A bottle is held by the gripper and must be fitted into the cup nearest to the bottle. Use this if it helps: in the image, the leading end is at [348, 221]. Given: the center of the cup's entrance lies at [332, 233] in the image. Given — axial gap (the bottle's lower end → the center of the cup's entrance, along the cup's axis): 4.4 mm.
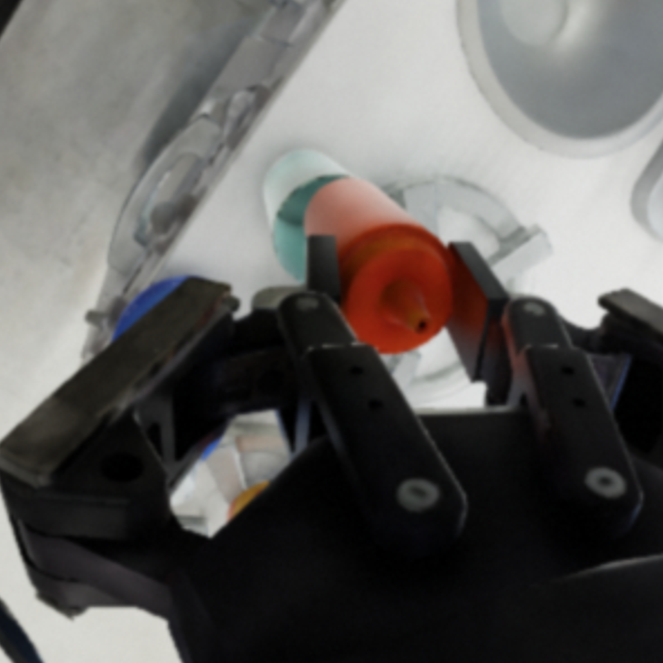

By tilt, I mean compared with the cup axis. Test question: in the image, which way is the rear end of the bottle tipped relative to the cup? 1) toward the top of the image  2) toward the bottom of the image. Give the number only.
1

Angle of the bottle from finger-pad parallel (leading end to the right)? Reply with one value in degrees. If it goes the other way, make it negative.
-3

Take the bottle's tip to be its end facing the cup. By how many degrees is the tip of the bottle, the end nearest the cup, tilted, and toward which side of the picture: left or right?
6° to the right

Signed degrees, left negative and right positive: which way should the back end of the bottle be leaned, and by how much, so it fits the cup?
+6°

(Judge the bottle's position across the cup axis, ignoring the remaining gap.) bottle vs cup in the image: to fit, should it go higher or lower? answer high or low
low

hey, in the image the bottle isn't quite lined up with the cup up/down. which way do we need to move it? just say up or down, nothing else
down
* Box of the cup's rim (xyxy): [275, 178, 387, 285]
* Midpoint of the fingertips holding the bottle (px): [387, 270]
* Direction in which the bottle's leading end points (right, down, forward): [-0.02, -0.16, 0.99]
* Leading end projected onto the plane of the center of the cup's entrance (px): [345, 218]
